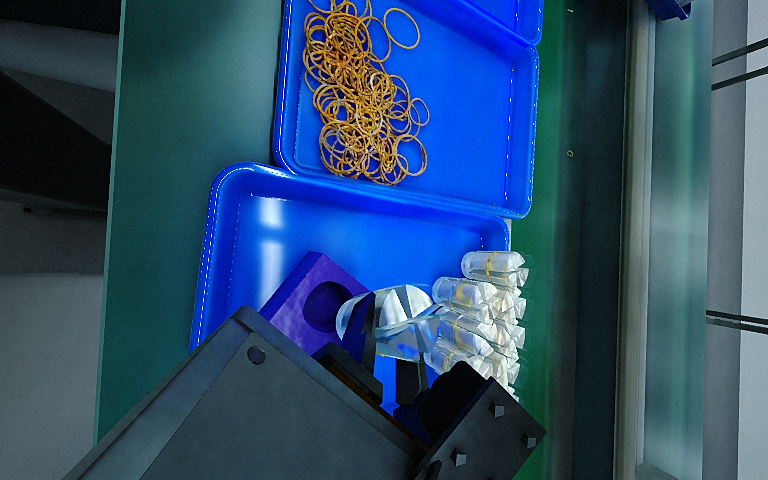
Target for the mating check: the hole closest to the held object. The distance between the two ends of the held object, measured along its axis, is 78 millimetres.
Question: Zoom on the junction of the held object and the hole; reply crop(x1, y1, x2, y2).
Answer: crop(250, 250, 470, 470)
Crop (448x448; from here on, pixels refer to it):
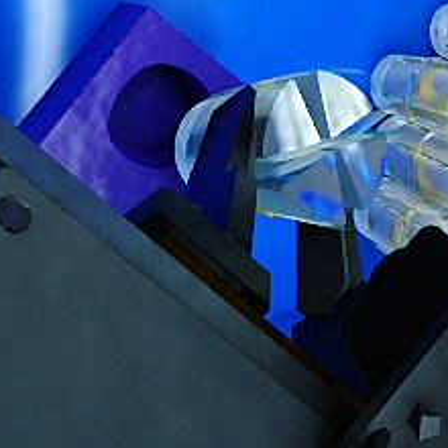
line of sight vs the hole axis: 21.1 degrees
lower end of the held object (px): (217, 146)

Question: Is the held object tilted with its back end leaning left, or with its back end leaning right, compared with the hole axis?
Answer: right

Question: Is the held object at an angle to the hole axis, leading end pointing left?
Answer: yes

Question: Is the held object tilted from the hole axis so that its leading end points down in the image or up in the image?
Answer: down

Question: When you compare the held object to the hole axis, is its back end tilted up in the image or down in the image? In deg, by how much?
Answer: up, 15.0 degrees
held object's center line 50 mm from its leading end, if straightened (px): (279, 192)
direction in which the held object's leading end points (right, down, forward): [-0.54, 0.25, 0.80]
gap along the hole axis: 19 mm
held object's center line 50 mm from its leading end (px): (292, 145)

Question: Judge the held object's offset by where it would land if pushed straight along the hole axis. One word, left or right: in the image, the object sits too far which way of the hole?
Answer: right

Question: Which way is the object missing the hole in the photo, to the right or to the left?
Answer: It's missing it to the right.

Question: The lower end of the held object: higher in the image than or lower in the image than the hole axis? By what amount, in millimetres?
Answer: lower, 9 mm

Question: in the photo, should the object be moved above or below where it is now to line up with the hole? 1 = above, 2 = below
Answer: 1
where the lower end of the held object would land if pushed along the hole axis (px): (201, 134)
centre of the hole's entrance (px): (162, 116)
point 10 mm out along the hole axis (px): (169, 122)
